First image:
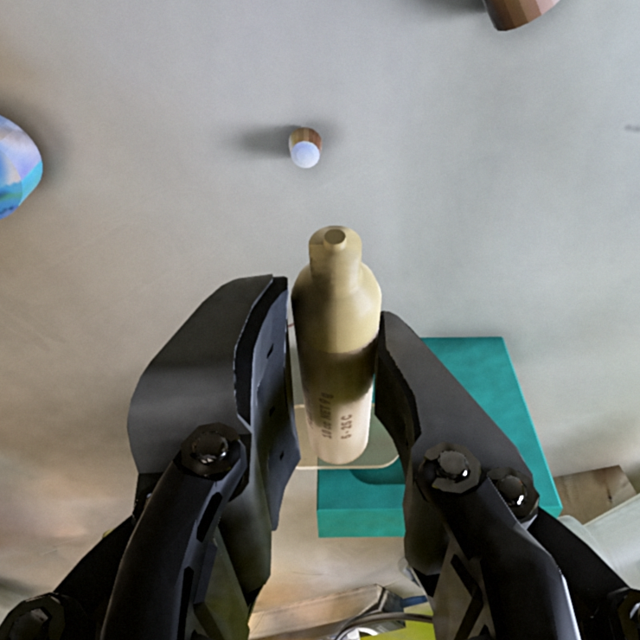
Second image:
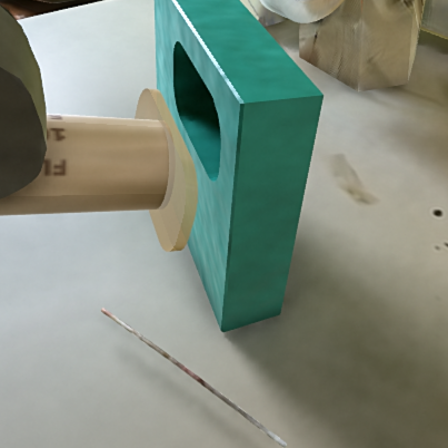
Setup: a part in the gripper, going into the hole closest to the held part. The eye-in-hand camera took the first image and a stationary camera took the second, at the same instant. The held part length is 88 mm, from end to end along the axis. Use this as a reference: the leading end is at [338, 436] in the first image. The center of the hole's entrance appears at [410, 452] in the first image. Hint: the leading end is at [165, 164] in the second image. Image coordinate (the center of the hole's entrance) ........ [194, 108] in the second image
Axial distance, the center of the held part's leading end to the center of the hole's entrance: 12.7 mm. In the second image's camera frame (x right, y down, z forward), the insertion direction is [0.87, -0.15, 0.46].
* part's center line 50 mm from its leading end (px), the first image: [336, 351]
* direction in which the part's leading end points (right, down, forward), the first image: [0.02, 0.58, 0.81]
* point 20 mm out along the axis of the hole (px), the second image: [109, 117]
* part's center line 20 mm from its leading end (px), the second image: [57, 163]
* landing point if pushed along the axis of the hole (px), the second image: [224, 156]
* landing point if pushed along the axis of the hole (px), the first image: [338, 459]

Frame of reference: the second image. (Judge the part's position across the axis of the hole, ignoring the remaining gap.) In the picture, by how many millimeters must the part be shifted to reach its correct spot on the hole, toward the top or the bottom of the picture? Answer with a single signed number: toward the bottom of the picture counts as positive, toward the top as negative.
-11.9 mm

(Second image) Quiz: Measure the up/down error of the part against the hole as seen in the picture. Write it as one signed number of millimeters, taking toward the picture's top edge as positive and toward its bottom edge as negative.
-11.9 mm

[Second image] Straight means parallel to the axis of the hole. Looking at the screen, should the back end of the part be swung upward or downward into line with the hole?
downward

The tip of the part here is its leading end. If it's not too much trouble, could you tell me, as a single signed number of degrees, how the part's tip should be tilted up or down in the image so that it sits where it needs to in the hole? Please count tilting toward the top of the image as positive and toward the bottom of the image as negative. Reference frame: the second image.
+10°

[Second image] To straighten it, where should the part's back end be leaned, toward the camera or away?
It should be leaned away from the camera.

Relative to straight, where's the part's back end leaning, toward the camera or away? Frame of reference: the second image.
It's leaning toward the camera.

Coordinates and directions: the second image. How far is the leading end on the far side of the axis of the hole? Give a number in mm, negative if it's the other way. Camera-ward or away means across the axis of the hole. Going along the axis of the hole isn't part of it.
-20.6

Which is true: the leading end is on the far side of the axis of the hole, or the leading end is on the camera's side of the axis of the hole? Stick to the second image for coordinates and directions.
camera's side
